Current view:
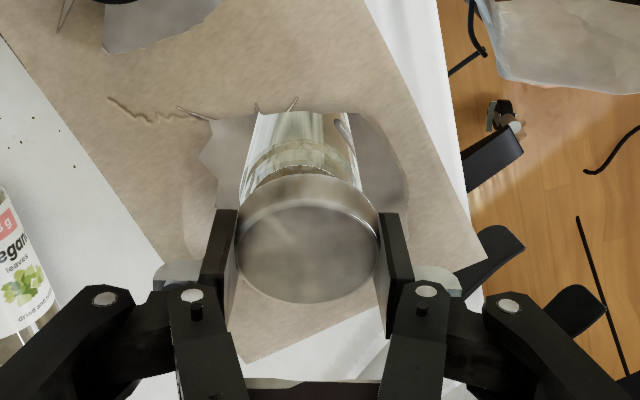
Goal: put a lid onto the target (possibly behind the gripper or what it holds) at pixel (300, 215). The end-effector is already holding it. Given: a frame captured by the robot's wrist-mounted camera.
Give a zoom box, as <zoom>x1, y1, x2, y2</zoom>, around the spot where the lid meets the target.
<zoom>190, 90, 460, 360</zoom>
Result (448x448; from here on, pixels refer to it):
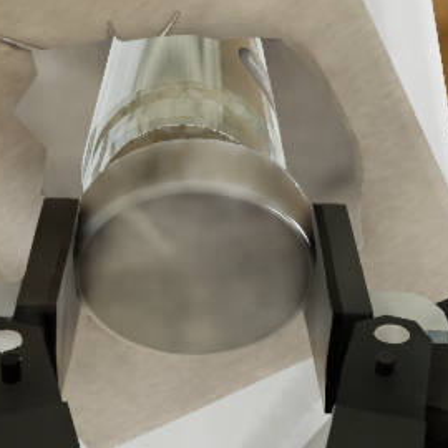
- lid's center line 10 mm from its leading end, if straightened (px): (194, 256)

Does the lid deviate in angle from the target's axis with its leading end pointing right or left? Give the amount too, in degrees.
0.3 deg left
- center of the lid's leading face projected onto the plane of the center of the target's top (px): (194, 206)
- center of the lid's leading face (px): (194, 230)
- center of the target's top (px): (183, 207)
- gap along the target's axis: 10.2 mm

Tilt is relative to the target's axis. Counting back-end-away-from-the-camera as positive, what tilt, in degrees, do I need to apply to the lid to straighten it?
-14.9 degrees

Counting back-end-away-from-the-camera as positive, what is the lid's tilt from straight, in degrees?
14.9 degrees

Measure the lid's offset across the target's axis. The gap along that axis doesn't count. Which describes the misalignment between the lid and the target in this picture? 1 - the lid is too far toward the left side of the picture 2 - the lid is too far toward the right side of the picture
2
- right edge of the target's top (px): (281, 209)
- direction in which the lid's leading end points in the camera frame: [-0.01, -0.65, 0.76]
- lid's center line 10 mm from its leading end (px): (194, 268)
